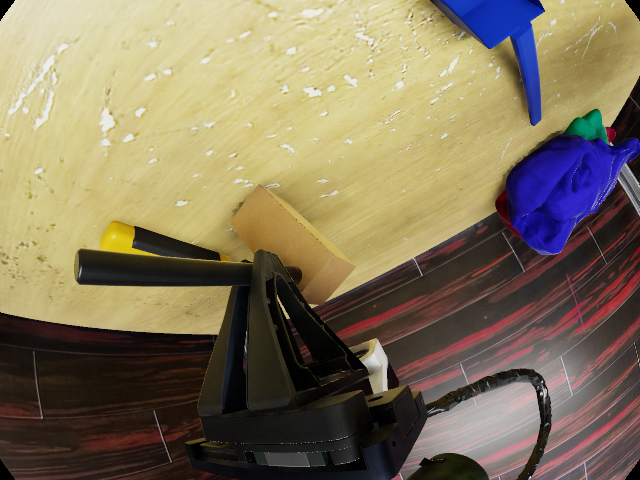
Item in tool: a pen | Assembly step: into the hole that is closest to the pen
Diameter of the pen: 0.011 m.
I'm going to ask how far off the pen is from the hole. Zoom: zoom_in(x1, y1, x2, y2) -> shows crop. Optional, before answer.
zoom_in(240, 230, 340, 330)
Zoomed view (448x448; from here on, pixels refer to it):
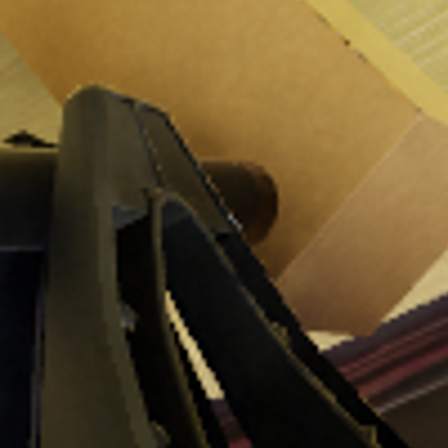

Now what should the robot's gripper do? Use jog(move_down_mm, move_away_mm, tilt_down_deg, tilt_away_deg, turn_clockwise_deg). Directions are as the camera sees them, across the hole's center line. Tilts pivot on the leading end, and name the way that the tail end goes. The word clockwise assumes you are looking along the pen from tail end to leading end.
jog(0.5, 0.8, -8, 0, 0)
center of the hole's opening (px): (238, 206)
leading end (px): (229, 200)
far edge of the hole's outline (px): (200, 196)
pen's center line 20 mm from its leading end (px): (139, 199)
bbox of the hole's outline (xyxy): [199, 160, 278, 252]
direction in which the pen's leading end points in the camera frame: [0.46, 0.11, 0.88]
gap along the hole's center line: 3.6 mm
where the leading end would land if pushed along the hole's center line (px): (243, 203)
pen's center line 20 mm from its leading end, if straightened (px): (143, 177)
